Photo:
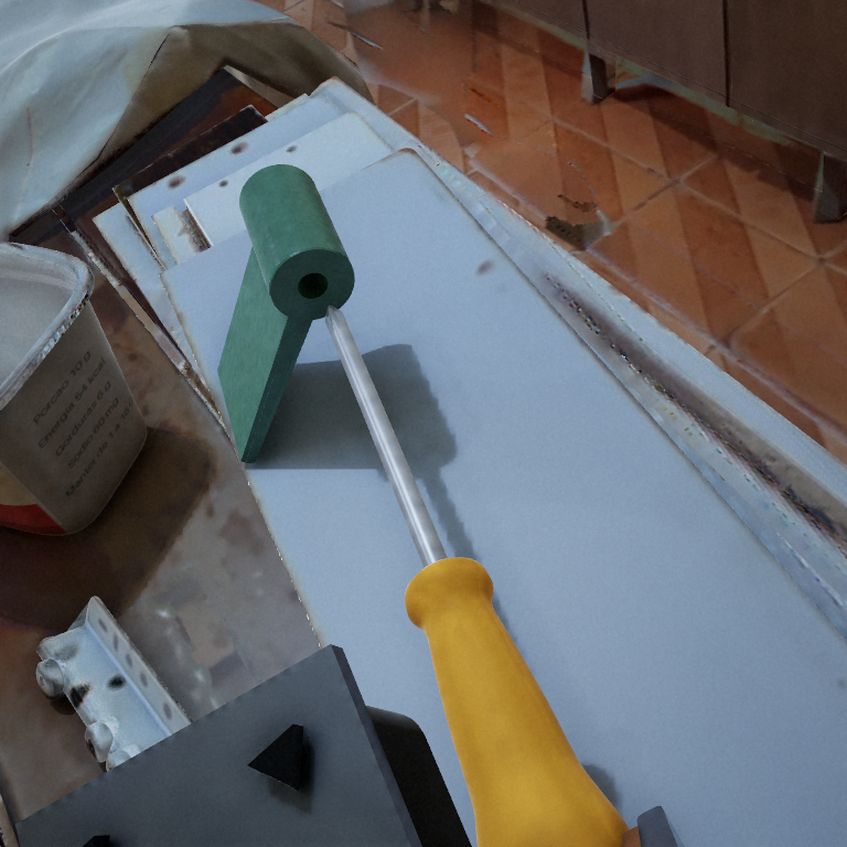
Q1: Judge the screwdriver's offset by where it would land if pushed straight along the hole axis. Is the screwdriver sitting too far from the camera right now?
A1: Yes

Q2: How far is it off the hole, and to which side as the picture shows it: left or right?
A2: 1.9 mm to the right

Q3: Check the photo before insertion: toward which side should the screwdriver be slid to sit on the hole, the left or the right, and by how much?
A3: The left, 1.9 mm
